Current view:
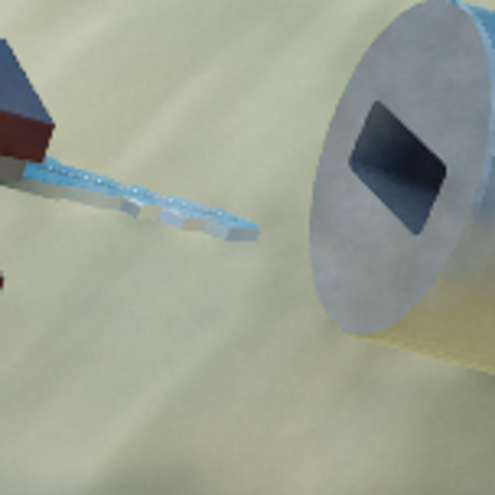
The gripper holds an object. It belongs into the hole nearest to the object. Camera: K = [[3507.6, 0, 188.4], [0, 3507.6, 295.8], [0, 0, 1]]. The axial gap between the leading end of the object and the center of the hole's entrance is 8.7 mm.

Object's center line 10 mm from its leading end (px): (148, 204)
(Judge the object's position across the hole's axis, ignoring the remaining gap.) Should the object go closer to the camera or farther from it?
Closer
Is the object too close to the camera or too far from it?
Too far
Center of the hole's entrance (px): (396, 166)
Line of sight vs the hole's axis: 62 degrees
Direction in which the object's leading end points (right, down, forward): [0.95, 0.25, 0.17]
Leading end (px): (257, 234)
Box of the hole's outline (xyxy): [346, 96, 449, 240]
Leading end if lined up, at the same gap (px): (310, 142)
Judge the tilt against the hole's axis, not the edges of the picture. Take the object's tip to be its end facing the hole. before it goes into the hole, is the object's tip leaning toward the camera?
yes
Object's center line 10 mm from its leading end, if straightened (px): (156, 207)
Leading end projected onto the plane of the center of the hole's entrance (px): (343, 257)
